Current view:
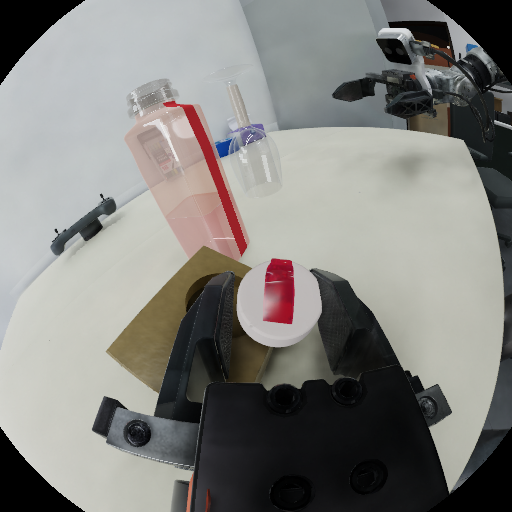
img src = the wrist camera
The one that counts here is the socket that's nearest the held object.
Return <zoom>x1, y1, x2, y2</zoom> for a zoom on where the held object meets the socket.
<zoom>150, 140, 430, 420</zoom>
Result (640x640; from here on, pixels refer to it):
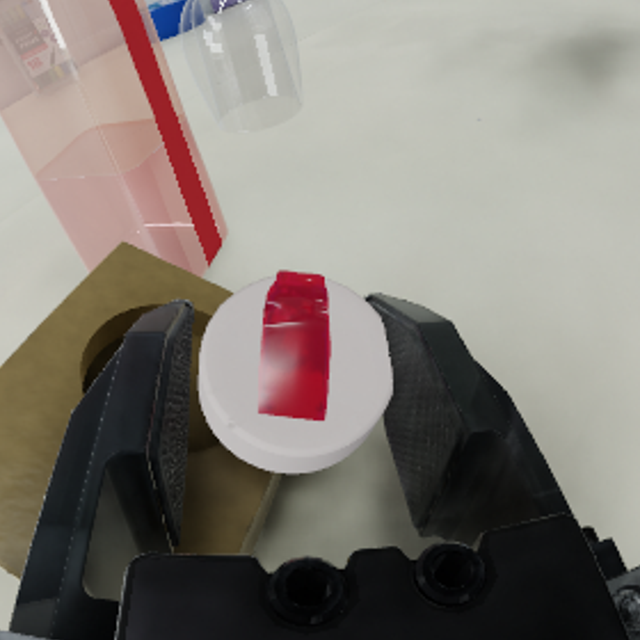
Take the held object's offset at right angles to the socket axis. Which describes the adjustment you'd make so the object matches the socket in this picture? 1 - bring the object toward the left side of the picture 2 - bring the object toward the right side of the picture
1
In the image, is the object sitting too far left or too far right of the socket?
Right
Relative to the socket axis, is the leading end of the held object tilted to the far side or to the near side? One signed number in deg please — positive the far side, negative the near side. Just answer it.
17
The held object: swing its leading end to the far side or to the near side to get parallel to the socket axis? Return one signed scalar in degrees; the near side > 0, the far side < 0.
17
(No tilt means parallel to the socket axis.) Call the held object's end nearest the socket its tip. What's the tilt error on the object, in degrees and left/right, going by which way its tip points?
7° right
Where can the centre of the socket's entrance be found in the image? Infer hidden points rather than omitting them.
(170, 371)
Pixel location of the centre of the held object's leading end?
(292, 381)
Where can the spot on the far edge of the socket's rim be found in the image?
(199, 310)
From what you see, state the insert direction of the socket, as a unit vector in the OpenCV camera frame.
[-0.21, 0.71, 0.67]
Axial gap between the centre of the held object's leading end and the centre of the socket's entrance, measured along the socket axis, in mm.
10.0 mm
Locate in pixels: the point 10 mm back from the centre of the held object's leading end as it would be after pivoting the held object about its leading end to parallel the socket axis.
(307, 354)
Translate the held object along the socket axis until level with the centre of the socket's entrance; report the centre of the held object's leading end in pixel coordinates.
(280, 404)
